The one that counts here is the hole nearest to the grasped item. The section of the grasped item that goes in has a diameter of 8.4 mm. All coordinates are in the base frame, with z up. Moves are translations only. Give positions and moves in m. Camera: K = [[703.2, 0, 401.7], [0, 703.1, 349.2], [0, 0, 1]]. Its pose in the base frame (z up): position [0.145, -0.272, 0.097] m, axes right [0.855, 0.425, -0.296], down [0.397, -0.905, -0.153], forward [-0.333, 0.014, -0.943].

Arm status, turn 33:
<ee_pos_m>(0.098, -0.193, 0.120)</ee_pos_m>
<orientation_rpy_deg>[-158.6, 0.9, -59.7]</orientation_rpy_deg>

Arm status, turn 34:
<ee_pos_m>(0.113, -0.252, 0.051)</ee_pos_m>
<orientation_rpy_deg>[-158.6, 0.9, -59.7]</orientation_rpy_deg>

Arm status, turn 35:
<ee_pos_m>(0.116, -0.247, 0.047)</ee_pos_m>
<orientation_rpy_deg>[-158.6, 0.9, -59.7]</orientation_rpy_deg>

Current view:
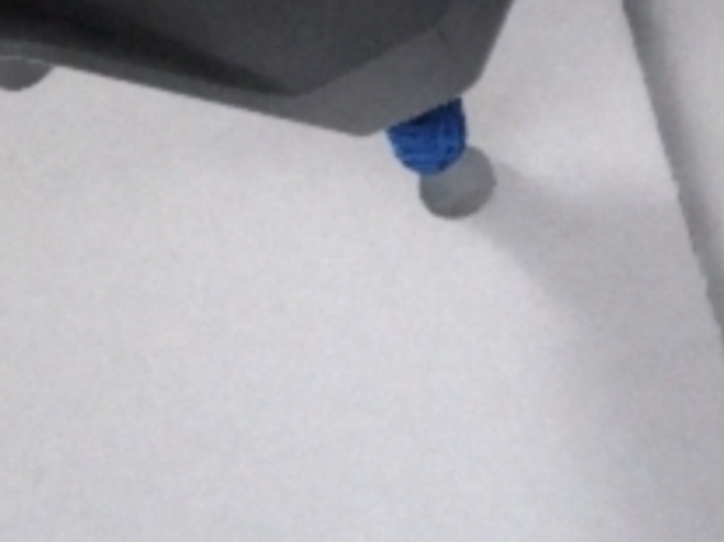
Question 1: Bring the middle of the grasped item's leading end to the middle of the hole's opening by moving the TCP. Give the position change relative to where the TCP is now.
(0.002, -0.002, -0.006)
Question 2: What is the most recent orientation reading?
[-158.6, 0.9, -59.7]
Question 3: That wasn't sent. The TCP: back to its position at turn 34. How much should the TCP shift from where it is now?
(-0.003, -0.005, 0.004)
